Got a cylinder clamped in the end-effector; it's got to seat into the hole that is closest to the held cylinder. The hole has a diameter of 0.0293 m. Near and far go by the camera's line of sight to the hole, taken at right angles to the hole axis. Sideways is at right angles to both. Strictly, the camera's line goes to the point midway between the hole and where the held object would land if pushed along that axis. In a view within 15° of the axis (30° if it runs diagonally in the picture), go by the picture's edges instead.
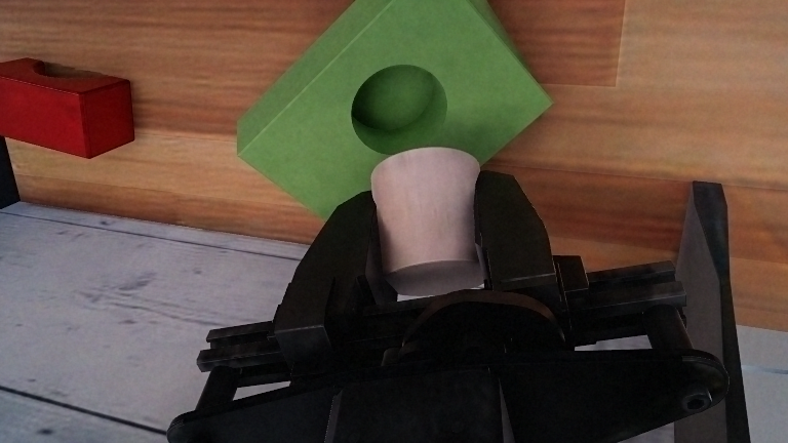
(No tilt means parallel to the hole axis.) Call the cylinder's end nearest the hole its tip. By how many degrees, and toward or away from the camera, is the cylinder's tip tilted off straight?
29 degrees, toward the camera.
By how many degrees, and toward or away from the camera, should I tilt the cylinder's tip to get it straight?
29 degrees, away from the camera.
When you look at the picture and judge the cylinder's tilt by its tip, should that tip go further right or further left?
The tip should go further left.
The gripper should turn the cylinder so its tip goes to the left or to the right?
So the tip goes to the left.
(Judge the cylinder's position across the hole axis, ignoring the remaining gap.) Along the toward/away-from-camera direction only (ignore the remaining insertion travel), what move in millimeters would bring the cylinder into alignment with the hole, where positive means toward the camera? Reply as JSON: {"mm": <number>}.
{"mm": 2.4}
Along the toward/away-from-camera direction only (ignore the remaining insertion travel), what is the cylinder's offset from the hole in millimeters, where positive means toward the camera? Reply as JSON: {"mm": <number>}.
{"mm": -2.4}
